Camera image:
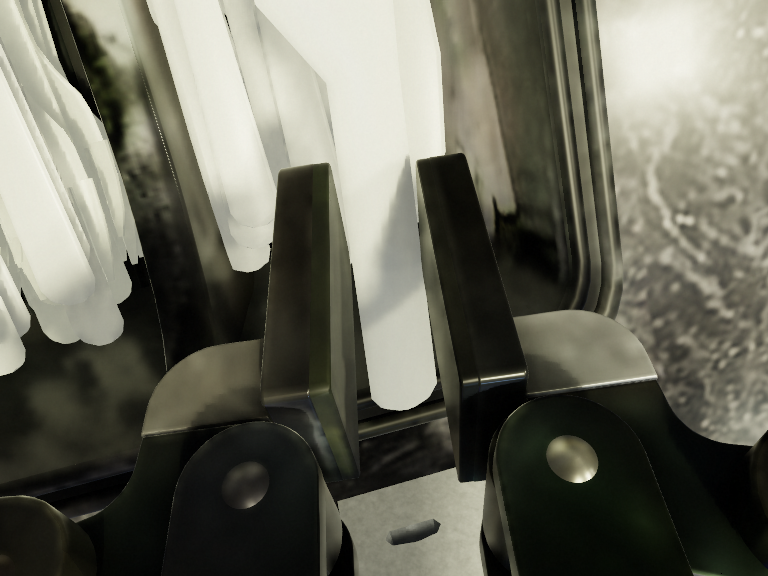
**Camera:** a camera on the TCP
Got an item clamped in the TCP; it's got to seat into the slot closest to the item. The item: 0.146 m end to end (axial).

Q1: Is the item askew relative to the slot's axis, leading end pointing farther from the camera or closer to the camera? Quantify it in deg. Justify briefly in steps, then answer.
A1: Leading end at [407, 406]
50 mm back along its center line: [372, 201]
If it were straight, that would be at [375, 233]
The difference has a component of 34.4 px farther from the camera
At about 5.08 px/mm, that's 34.4 / 5.08 = 6.8 mm
Its tail end leans asin(6.8 / 50) = 8° that way, so its leading end points closer to the camera
=> Closer, 8°

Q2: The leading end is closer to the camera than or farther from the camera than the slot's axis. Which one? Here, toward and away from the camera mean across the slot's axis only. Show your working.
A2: Leading end at [407, 406], slot at [413, 533]
Gap along the axis ≈ 66.1 mm
Pushed straight in, it lands at [427, 513]
Its miss has a component of 16.2 px farther from the camera
Scale that way ≈ 3.62 px/mm
Offset = 16.2 / 3.62 = 4.5 mm
=> Farther

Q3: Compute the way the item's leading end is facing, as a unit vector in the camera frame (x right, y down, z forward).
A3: [0.13, 0.72, 0.68]

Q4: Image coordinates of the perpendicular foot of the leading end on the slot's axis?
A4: [386, 432]
